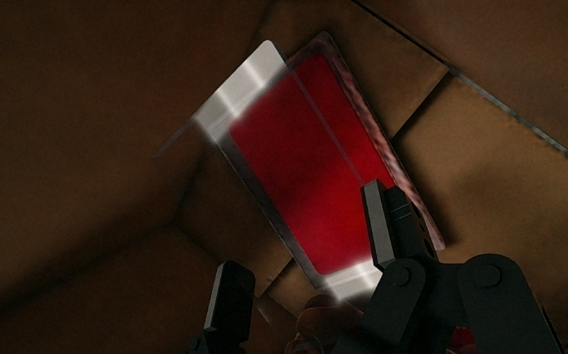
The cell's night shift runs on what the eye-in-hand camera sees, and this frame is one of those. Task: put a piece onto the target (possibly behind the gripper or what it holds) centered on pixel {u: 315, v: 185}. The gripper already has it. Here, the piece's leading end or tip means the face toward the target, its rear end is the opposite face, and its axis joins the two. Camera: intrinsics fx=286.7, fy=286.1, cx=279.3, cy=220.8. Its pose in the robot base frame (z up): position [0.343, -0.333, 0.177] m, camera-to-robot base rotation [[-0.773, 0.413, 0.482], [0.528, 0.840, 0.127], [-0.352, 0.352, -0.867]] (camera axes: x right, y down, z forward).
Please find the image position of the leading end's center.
[282, 224]
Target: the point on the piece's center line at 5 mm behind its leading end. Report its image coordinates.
[278, 228]
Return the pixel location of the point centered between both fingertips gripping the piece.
[297, 231]
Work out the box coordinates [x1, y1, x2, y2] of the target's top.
[209, 36, 436, 291]
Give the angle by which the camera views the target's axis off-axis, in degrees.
20°
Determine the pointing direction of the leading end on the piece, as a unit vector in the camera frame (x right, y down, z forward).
[0.41, -0.37, 0.83]
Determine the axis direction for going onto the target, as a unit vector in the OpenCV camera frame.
[0.35, -0.35, 0.87]
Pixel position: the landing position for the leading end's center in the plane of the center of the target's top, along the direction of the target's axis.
[304, 201]
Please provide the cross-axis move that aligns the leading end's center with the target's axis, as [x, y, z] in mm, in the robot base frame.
[-10.8, -5.2, 0.0]
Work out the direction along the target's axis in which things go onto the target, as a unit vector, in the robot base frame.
[0.00, 0.00, -1.00]
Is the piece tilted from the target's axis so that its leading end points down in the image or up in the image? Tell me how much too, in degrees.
up, 1°
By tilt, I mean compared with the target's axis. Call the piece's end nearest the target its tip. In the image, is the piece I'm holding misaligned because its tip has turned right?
Yes
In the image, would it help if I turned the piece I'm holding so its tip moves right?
No
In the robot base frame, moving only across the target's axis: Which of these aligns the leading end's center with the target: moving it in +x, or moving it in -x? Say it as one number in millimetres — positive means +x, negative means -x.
-10.8
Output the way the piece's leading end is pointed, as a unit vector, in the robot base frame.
[-0.07, 0.01, -1.00]
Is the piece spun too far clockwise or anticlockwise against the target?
anticlockwise
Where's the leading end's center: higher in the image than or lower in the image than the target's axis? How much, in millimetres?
lower, 10.3 mm
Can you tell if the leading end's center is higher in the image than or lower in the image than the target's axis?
lower
